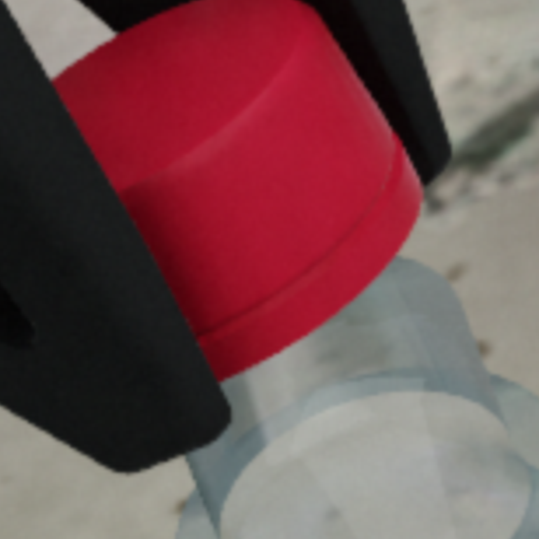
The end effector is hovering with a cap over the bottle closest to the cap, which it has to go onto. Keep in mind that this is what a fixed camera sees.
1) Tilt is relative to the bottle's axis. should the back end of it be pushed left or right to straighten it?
right
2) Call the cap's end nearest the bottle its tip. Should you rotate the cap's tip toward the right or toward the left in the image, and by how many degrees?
Toward the left, 9°
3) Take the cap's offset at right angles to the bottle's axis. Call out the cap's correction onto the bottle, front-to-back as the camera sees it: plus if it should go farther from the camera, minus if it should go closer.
-3.0 mm
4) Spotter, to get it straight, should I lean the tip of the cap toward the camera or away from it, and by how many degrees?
Away from the camera, 13°
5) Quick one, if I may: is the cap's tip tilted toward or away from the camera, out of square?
Toward
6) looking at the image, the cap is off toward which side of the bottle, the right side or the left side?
the left side
